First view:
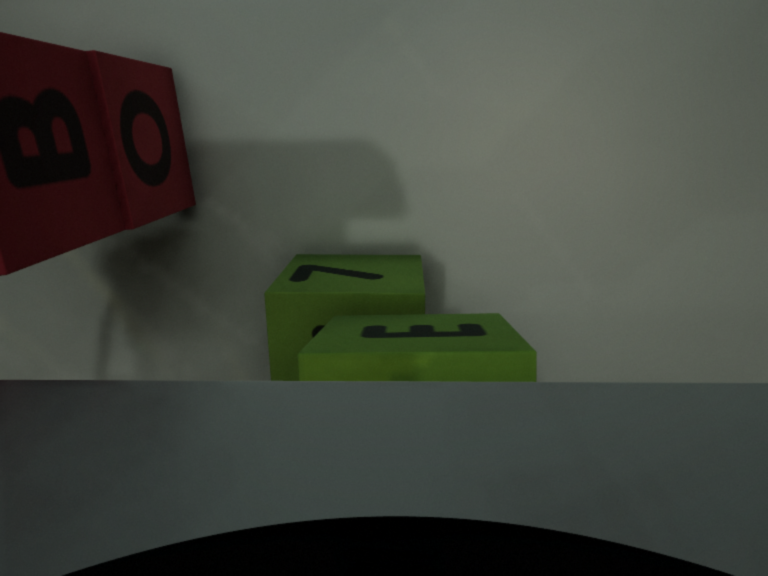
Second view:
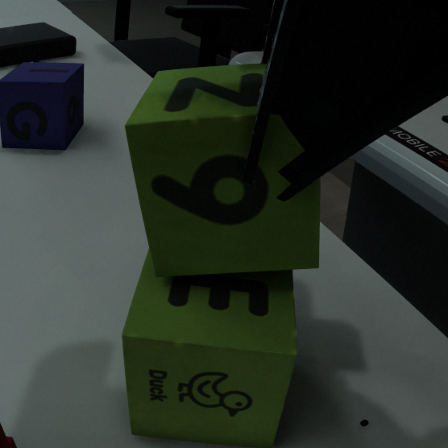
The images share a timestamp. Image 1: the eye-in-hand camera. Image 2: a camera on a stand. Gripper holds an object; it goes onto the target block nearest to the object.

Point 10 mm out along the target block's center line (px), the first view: (342, 381)
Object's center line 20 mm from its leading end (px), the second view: (233, 174)
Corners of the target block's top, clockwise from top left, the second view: (152, 234), (292, 252), (297, 355), (119, 334)
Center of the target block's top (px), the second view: (215, 288)
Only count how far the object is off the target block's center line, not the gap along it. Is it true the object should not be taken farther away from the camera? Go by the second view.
Yes
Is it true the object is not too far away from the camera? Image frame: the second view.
No
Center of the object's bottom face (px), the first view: (417, 394)
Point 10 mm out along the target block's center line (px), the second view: (218, 262)
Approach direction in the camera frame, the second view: [-0.18, 0.77, 0.61]
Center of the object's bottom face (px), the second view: (238, 227)
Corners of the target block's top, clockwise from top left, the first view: (263, 290), (427, 293), (422, 436), (273, 432)
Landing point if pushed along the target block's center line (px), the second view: (235, 248)
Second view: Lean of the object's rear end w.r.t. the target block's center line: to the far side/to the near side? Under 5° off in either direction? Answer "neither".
neither
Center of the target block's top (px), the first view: (346, 366)
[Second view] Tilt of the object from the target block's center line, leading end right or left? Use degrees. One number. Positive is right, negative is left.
11
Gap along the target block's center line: 8.7 mm
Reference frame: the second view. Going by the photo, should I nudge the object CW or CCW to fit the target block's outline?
Nudge it 2° CW.
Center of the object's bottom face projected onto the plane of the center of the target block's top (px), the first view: (417, 381)
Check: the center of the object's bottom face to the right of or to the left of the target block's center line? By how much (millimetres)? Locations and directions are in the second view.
4.7 mm right
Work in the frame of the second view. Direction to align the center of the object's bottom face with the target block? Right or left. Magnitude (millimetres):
4.7 mm left
